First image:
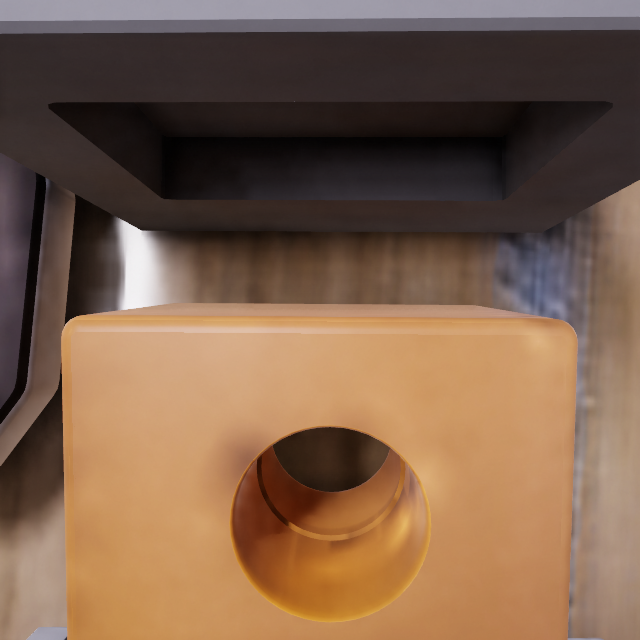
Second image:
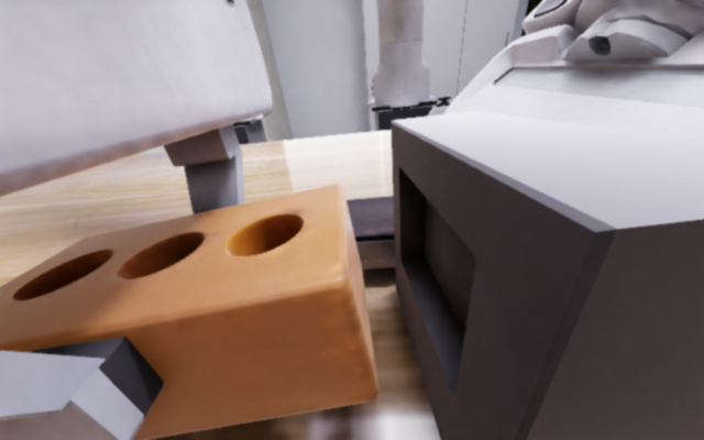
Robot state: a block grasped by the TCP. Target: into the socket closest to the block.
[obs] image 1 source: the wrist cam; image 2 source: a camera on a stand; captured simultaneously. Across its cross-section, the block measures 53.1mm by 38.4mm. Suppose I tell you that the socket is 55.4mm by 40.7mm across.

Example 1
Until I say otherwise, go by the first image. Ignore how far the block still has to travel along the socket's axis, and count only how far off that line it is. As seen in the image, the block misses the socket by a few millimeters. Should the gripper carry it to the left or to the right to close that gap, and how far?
To the right, 1 mm
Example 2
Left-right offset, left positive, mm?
1 mm
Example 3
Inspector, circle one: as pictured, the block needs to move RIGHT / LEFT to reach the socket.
Right
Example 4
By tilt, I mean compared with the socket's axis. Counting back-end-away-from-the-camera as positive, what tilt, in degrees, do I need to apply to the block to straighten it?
-6 degrees
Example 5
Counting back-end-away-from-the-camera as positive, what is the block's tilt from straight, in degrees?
6 degrees
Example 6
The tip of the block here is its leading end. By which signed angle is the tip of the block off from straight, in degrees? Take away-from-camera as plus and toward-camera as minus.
-6°
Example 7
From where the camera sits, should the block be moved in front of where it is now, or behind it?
in front
